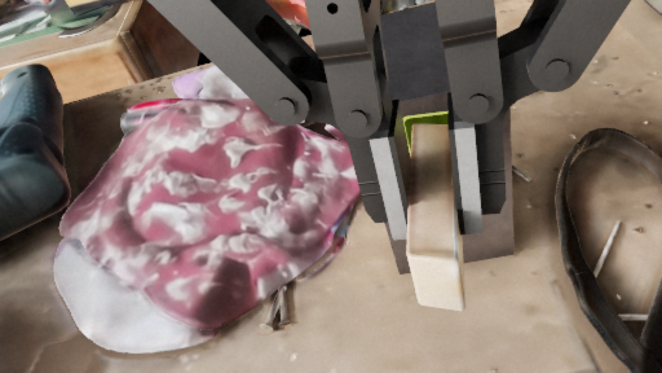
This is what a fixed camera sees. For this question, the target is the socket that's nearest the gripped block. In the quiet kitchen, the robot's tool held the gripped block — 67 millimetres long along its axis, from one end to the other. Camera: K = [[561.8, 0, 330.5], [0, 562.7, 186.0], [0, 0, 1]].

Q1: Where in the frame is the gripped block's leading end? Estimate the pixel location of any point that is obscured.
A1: (435, 143)

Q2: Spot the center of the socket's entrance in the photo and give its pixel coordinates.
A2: (436, 141)

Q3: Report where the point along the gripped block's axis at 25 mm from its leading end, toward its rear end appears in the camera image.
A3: (434, 187)

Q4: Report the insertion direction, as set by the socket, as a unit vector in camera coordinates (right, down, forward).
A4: [-0.04, -0.72, 0.69]

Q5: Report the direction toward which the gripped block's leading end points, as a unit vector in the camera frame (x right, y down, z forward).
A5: [0.16, -0.62, 0.77]

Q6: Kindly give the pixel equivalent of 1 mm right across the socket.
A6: 2.8

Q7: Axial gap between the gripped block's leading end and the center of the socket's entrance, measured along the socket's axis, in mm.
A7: 3.2 mm

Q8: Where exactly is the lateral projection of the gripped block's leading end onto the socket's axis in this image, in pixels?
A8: (437, 147)

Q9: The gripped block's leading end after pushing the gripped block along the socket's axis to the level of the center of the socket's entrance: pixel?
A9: (433, 137)

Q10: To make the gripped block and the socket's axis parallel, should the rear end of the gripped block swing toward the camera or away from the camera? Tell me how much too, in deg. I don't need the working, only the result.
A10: 10° away

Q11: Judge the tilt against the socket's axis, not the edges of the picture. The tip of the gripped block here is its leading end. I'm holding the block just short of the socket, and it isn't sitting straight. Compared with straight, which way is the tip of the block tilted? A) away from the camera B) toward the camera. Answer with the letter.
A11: A

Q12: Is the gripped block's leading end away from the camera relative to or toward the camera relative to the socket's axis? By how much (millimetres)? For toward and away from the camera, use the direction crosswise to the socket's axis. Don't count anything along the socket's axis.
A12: 2.0 mm toward

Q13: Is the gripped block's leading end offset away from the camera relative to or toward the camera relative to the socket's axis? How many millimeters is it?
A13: 2.0 mm toward

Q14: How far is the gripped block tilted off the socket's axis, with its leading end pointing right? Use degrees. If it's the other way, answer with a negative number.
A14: +8

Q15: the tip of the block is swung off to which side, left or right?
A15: right
